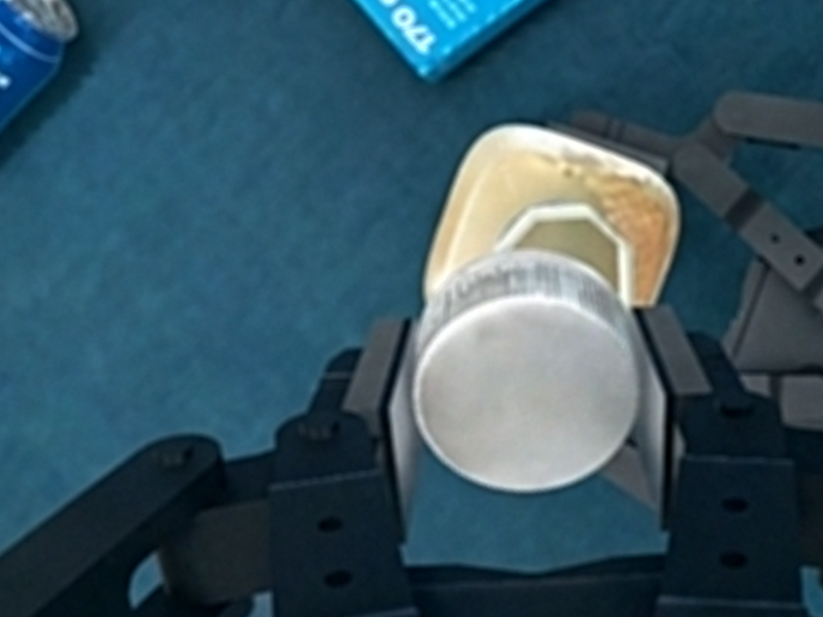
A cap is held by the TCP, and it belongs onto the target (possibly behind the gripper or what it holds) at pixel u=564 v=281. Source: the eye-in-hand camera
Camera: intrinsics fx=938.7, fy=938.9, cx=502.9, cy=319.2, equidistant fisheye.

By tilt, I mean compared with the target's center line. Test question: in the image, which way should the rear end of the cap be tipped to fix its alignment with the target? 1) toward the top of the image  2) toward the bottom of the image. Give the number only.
1
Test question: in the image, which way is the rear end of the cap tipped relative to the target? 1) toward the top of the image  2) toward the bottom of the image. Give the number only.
2
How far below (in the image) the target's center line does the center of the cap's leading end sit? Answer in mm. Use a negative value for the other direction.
5.5
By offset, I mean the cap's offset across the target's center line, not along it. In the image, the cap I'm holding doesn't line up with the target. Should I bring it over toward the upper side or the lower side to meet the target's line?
upper
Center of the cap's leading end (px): [524, 348]
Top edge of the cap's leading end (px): [525, 247]
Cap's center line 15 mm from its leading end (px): [526, 393]
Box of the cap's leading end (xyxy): [417, 248, 631, 439]
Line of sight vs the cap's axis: 28°
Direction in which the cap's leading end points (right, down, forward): [0.00, -0.43, 0.90]
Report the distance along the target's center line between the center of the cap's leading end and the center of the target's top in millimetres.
Can't tell exactly from nearly end-on: roughly 31 to 52 mm. A side view would help.
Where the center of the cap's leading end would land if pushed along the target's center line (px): [519, 307]
